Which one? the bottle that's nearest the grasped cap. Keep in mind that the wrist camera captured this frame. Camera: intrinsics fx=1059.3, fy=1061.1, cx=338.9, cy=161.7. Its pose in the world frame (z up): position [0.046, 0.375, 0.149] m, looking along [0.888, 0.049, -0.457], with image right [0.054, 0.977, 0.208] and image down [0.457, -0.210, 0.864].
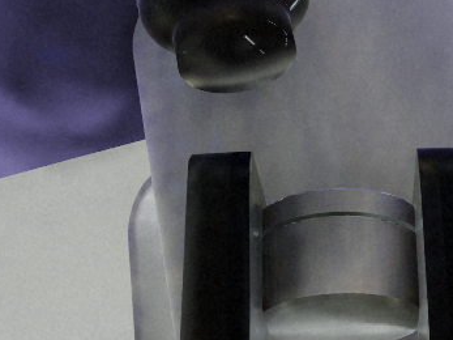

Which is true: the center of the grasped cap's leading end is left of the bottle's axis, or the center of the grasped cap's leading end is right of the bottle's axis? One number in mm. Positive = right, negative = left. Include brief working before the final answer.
Leading end at (337, 223), bottle at (237, 60)
Gap along the axis ≈ 24.1 mm
Pushed straight on, it lands at (301, 67)
Its miss has a component of 60.8 px right
Scale that way ≈ 7.37 px/mm
Offset = 60.8 / 7.37 = 8.2 mm
Answer: +8.2
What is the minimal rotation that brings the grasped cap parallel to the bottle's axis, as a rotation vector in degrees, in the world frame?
[-10, 0, 0]
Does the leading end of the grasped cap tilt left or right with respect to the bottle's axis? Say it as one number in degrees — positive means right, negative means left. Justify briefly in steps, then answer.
Leading end at (337, 223)
10 mm back along its center line: (340, 297)
If it were straight, that would be at (354, 295)
The difference has a component of 14.4 px left
At about 8.1 px/mm, that's 14.4 / 8.1 = 1.8 mm
Its tail end leans asin(1.8 / 10) = 10° that way, so its leading end points right
Answer: +10
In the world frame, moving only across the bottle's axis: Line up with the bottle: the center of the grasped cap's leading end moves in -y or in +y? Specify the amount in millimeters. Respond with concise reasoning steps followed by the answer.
Move right ≈ -8.3 mm, along [-0.01, 1.00, 0.00]
Move away from the camera ≈ -5.0 mm, along [1.00, 0.01, 0.00]
y: -8.3 × 1.0 + -5.0 × 0.01 = -8.4 mm
Answer: -y, 8.4 mm
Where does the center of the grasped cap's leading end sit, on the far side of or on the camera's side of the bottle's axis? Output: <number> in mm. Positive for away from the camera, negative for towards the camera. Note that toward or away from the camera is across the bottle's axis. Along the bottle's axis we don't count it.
+5.0
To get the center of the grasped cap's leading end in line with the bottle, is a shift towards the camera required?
Yes
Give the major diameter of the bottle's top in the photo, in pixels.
121 px
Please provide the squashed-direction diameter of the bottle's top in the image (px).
67 px
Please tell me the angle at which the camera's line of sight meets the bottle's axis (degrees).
56 degrees
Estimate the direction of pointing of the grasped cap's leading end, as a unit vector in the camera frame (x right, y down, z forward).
[-0.03, -0.89, 0.46]
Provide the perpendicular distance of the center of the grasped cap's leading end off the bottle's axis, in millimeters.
9.6 mm
